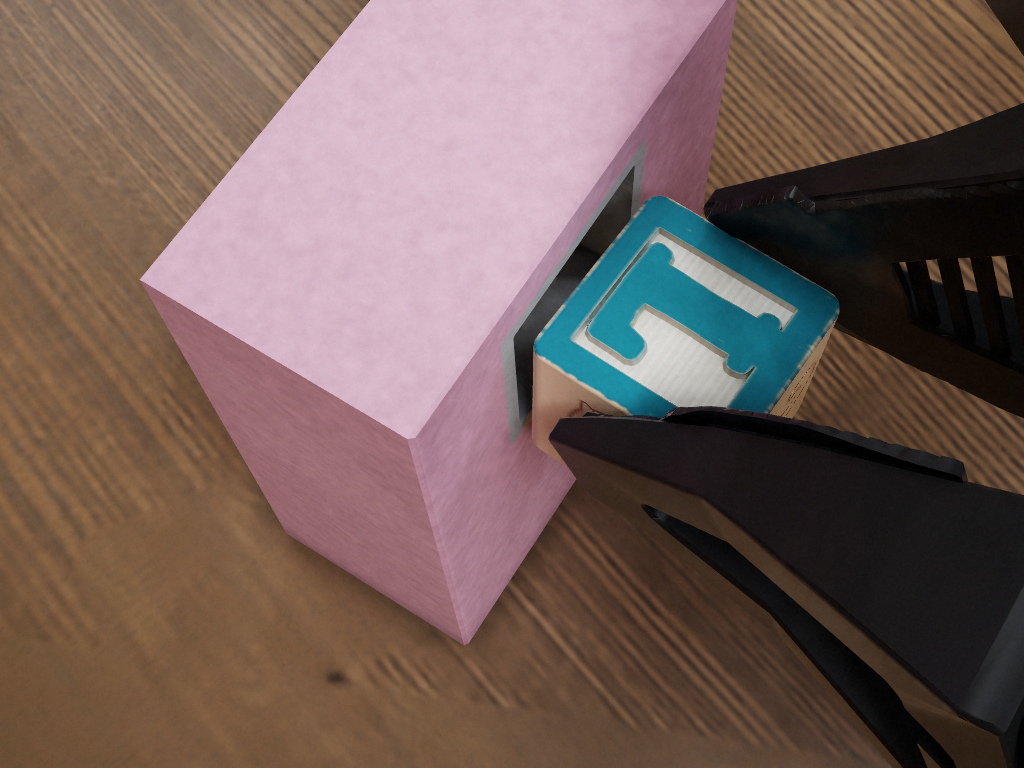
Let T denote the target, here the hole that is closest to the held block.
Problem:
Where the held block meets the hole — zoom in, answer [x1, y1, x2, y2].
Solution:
[400, 90, 840, 530]
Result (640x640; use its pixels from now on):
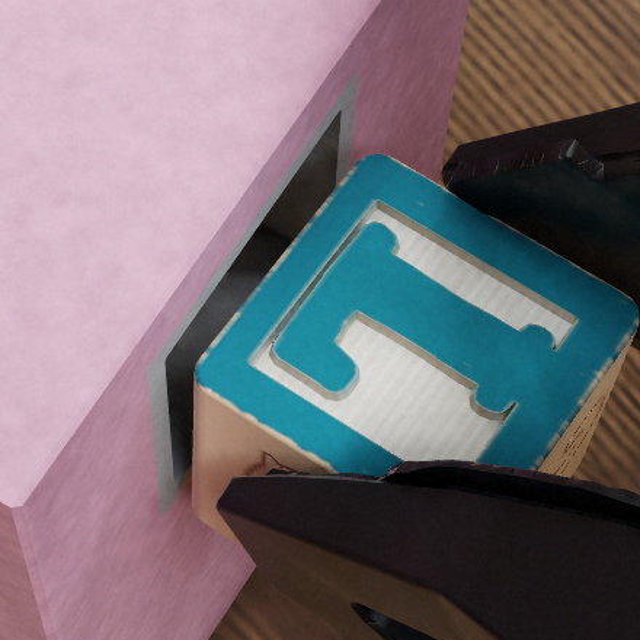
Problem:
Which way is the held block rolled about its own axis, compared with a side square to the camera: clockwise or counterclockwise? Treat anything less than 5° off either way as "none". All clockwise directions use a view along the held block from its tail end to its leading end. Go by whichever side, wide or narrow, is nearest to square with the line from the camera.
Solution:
Clockwise
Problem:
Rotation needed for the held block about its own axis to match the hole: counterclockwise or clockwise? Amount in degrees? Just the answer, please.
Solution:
2° counterclockwise
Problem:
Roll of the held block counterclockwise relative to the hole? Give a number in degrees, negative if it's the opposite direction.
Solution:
-2
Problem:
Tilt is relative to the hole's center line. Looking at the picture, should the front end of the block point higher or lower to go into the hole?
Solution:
lower
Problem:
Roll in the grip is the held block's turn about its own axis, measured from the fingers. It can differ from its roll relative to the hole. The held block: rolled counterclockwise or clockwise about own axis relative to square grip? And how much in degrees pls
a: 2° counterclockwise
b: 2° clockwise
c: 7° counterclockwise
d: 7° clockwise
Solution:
b
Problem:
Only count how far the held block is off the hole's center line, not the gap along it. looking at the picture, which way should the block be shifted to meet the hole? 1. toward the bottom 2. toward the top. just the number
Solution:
2
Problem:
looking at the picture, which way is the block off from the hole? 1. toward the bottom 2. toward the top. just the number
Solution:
1
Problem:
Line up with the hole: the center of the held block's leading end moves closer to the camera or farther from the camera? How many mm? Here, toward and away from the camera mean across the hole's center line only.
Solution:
3.0 mm farther
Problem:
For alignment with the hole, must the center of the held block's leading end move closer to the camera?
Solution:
No
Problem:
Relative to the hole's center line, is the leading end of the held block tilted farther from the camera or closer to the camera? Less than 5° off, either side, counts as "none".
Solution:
none
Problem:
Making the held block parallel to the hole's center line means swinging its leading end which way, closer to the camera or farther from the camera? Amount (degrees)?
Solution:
1° closer
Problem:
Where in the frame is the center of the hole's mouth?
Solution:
(254, 306)
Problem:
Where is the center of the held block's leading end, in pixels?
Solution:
(271, 333)
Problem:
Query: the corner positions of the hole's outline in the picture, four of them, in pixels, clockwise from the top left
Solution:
(341, 107), (329, 261), (174, 488), (164, 359)
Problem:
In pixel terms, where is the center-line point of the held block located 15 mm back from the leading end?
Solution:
(401, 413)
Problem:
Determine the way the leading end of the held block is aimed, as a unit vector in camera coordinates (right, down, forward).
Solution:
[-0.81, -0.52, 0.26]
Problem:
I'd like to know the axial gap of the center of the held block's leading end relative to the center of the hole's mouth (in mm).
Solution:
3.6
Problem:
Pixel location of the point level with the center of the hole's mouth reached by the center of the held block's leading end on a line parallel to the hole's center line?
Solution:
(240, 316)
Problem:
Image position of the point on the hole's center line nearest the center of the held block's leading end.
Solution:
(285, 322)
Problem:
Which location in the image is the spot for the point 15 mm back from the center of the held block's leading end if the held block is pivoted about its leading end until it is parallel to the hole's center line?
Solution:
(405, 406)
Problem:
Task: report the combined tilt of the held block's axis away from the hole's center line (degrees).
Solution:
3
